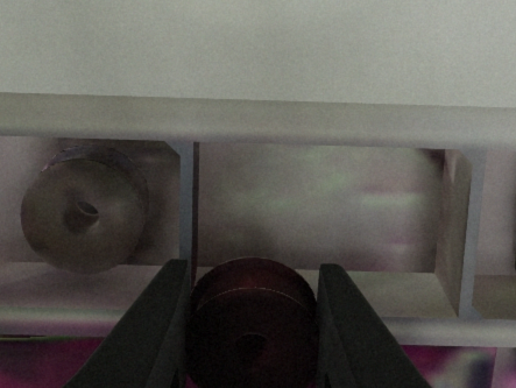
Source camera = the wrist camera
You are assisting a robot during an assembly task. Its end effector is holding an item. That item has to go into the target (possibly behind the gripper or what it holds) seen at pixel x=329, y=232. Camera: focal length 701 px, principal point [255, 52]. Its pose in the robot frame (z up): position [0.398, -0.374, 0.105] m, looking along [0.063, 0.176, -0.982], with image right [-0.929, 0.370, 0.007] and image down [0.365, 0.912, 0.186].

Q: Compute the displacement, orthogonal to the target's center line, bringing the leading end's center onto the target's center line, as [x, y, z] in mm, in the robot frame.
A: [-15.7, -6.2, 0.0]
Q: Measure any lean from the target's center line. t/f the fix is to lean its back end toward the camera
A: true
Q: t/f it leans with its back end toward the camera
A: false
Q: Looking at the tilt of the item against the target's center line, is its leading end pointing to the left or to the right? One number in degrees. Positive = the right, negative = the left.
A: 1.2
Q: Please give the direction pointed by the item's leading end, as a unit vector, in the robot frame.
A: [-0.05, -0.09, -0.99]
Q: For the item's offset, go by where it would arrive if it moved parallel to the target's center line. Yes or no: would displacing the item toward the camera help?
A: Yes
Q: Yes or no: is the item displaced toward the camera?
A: No
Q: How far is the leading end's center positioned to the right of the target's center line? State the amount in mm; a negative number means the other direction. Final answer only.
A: -13.6
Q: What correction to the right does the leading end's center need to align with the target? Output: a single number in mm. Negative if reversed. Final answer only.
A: 13.6
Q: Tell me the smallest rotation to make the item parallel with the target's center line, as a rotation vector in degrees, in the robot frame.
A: [5, -3, 0]
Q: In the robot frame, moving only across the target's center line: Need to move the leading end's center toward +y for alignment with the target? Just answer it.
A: no
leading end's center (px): [252, 313]
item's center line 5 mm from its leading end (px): [252, 335]
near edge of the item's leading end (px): [244, 256]
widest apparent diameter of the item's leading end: 131 px
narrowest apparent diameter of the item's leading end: 111 px
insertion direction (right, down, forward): [-0.01, -0.19, 0.98]
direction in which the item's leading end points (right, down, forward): [0.00, -0.29, 0.96]
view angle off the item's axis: 37.2°
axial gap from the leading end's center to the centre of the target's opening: 4.4 mm
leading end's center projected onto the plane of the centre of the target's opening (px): [252, 298]
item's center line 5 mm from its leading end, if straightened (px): [252, 332]
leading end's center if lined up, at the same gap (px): [332, 244]
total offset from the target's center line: 16.9 mm
